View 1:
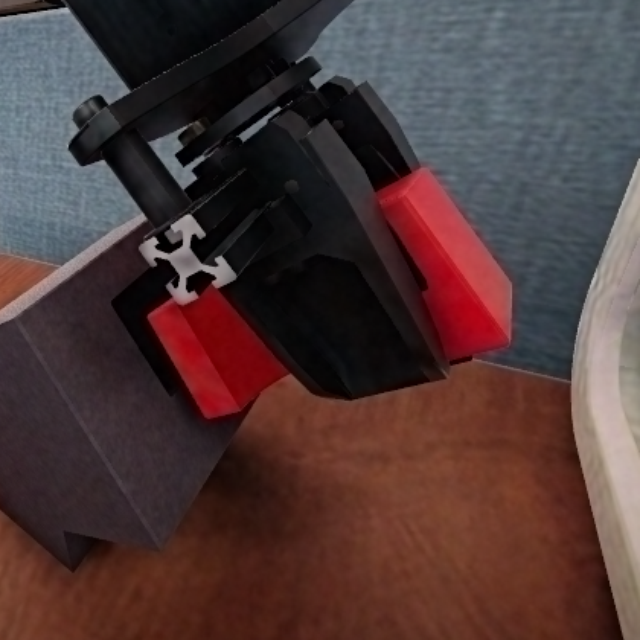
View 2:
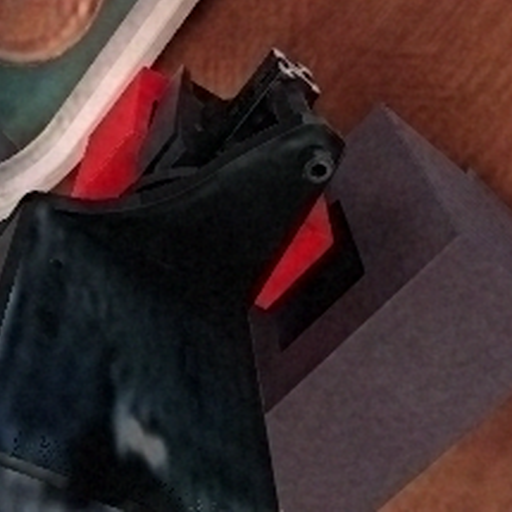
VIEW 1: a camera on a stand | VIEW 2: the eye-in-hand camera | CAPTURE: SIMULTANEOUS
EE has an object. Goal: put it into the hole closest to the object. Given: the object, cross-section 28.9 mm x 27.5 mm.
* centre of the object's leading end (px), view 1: (201, 342)
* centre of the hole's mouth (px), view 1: (170, 318)
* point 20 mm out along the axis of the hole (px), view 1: (230, 301)
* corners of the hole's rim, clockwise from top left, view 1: (109, 302), (169, 250), (223, 333), (171, 398)
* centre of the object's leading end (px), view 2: (293, 234)
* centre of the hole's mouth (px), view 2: (311, 270)
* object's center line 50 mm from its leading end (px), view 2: (139, 151)
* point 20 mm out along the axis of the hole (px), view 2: (255, 227)
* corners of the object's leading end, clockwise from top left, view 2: (318, 164), (335, 243), (266, 311), (258, 226)
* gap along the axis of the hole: 5.7 mm
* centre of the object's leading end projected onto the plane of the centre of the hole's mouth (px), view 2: (308, 245)
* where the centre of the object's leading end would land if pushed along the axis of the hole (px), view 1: (185, 346)

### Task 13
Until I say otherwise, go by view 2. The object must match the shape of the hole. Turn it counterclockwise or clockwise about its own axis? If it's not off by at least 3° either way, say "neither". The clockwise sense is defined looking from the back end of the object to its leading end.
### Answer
counterclockwise

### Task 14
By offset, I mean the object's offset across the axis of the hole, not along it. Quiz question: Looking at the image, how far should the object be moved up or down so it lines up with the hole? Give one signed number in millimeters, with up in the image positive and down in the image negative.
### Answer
-4.4 mm

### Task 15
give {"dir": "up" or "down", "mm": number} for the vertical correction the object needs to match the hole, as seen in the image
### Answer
{"dir": "down", "mm": 4.4}

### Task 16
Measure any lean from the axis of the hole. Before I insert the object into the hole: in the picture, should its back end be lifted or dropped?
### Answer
Lifted

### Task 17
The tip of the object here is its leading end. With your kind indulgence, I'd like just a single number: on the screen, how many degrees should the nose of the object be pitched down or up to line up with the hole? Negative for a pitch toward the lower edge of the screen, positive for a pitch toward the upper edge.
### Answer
-8°

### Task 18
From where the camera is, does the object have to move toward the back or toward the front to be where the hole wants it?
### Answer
front

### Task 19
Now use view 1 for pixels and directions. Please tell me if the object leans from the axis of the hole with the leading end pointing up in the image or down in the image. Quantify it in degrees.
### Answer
down, 6°

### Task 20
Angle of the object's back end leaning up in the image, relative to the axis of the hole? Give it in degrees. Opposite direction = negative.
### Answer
6
